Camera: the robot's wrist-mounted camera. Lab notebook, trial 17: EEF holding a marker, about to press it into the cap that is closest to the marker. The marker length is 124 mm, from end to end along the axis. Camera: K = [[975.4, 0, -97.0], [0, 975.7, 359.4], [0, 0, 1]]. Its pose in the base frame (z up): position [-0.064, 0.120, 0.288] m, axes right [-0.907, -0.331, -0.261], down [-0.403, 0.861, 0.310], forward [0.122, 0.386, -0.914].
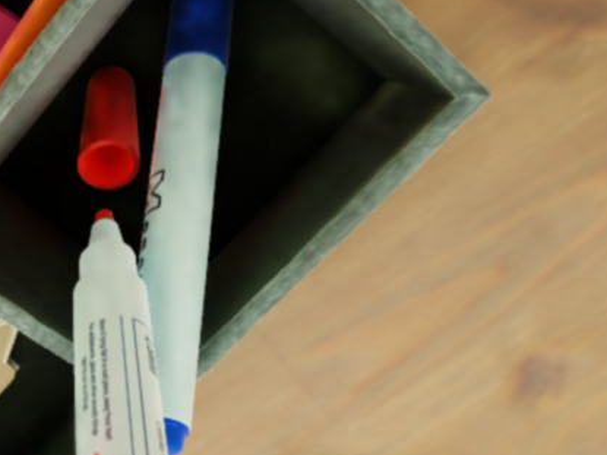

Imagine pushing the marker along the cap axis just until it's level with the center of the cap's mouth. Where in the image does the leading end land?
x=106, y=153
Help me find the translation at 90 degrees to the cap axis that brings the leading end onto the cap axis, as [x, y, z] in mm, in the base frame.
[-1.6, 2.6, -1.8]
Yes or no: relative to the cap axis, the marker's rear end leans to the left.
No
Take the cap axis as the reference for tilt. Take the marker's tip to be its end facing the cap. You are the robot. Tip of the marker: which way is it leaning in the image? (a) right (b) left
b
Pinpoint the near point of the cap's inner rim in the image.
x=109, y=144
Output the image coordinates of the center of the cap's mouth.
x=108, y=165
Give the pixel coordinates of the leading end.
x=103, y=214
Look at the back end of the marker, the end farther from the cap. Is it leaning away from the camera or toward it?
Toward it
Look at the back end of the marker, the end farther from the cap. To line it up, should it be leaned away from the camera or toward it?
Away
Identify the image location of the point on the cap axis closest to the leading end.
x=106, y=226
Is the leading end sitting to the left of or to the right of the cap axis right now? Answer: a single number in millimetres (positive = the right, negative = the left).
-0.6
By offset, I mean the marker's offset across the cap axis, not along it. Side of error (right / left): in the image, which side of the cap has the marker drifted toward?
Left
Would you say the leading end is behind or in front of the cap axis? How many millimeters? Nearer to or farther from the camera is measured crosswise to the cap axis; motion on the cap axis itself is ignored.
3.5 mm in front
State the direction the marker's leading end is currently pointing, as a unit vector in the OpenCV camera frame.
[0.11, -0.68, 0.72]
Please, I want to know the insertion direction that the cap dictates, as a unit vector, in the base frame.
[0.24, -0.44, -0.87]
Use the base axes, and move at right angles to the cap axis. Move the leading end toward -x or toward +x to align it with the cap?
-x
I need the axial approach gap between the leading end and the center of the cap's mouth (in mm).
23.0
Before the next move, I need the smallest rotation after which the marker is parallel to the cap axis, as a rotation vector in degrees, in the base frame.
[-6, 1, -2]
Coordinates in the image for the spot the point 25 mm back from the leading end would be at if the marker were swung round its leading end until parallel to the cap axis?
x=101, y=289
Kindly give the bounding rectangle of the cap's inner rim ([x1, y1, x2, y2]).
[83, 145, 133, 185]
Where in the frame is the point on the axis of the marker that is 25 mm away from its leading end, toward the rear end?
x=108, y=282
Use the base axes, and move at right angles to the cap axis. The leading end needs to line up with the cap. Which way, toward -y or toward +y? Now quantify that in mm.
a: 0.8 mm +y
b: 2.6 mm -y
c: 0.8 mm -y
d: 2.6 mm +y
d
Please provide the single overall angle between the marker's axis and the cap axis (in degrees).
6
